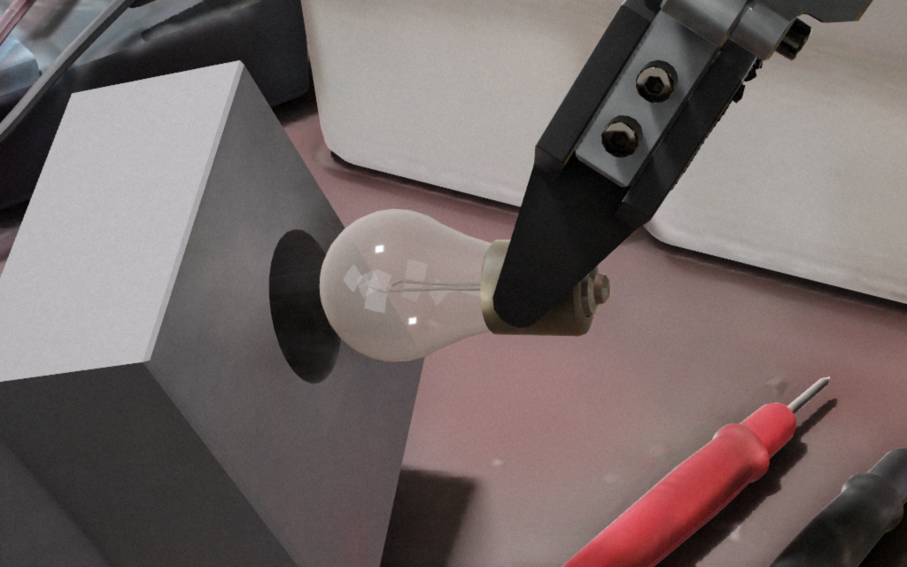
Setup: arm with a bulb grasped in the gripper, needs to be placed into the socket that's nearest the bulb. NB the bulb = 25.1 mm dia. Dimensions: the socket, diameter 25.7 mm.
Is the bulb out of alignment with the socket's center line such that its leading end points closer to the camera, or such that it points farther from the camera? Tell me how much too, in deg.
closer, 4°
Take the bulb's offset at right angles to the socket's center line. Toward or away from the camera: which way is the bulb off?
Away from the camera
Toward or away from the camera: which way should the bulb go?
Toward the camera
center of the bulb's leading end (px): (324, 284)
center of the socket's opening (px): (306, 306)
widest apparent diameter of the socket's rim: 155 px
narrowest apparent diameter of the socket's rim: 69 px
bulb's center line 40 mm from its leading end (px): (557, 288)
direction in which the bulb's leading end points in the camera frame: [-0.95, -0.01, 0.31]
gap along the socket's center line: 0.0031 m
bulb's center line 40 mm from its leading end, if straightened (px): (548, 251)
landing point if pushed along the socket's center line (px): (308, 286)
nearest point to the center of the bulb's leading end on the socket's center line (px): (323, 303)
